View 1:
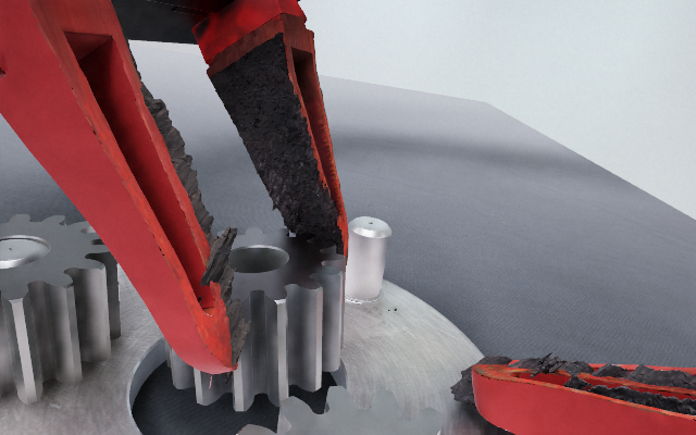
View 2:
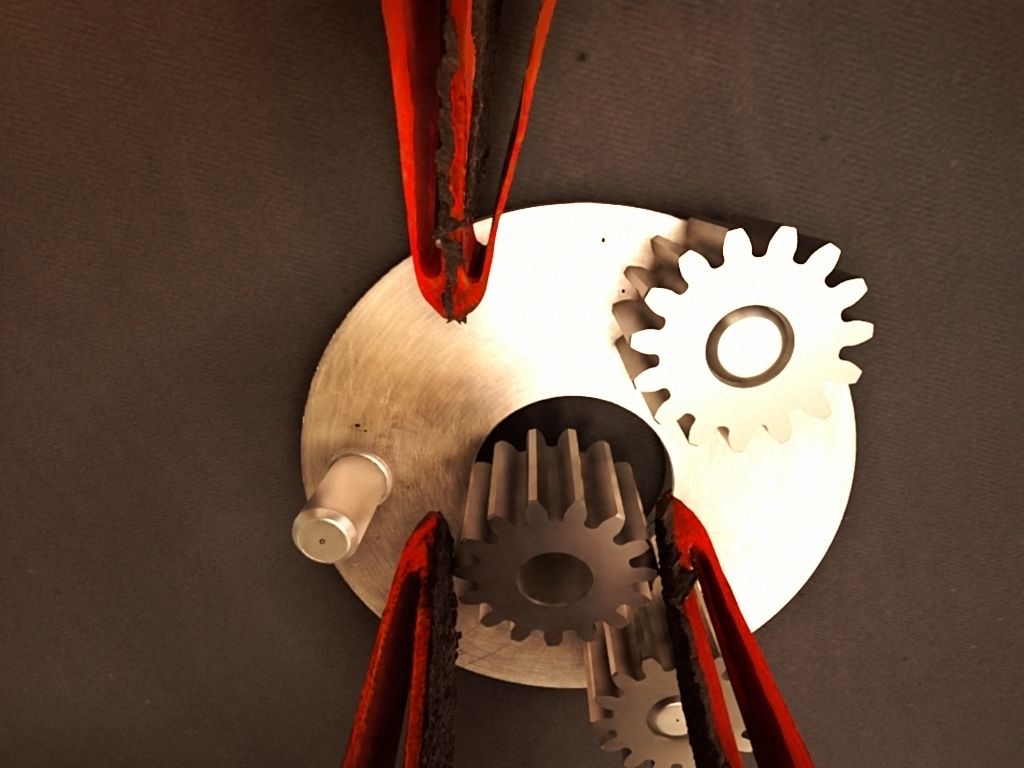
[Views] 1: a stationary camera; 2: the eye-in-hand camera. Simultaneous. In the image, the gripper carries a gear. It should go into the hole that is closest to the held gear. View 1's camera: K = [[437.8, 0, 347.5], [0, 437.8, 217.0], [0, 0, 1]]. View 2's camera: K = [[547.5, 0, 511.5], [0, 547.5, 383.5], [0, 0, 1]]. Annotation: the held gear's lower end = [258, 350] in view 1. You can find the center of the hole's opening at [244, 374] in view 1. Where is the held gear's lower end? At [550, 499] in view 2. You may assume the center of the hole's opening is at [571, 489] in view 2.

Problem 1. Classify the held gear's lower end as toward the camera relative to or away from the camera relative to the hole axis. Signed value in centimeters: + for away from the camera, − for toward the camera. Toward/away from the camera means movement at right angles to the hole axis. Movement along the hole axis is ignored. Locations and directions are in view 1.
+0.44
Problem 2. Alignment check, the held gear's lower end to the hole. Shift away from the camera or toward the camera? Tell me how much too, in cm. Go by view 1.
0.44 cm toward
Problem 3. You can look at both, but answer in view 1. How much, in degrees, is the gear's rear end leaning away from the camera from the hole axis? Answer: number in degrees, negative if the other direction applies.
+4
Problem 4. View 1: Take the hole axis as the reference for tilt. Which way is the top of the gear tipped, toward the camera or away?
away
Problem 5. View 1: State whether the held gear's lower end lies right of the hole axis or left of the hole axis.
Right
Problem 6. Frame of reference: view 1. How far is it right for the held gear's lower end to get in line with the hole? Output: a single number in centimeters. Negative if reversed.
-0.29
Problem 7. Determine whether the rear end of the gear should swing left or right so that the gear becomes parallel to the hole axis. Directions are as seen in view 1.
Right
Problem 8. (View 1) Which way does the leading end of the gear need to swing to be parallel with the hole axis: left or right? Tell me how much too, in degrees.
6° left
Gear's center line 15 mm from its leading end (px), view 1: [256, 297]
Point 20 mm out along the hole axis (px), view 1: [250, 305]
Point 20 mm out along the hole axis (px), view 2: [576, 538]
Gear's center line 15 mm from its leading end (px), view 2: [552, 543]
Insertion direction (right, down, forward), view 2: [0.04, -0.36, 0.93]
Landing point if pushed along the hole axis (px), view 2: [550, 490]
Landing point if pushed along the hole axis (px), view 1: [257, 362]
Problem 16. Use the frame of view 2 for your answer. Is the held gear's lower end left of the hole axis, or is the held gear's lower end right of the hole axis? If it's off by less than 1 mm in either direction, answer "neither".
Left
